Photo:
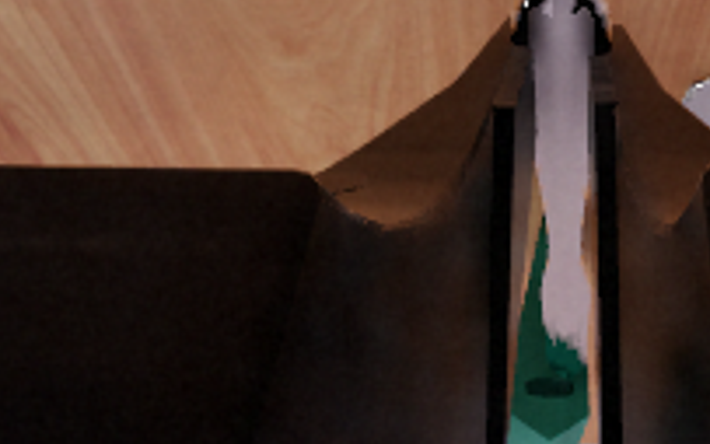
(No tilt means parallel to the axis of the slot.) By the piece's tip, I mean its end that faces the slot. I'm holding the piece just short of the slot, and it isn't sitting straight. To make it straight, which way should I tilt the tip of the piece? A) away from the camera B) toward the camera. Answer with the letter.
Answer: B
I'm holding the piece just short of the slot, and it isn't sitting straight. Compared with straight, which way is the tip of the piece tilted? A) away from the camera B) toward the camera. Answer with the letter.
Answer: A
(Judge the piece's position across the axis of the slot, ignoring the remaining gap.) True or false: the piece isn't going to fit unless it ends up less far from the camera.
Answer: True
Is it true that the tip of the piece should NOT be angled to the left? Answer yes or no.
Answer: no
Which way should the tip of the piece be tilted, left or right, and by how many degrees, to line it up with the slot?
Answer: Left, 4.6 degrees
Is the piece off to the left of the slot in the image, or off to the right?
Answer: It's off to the right.
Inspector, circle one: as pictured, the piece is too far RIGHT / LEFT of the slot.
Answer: Right
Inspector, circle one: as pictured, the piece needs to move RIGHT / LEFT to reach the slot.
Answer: Left
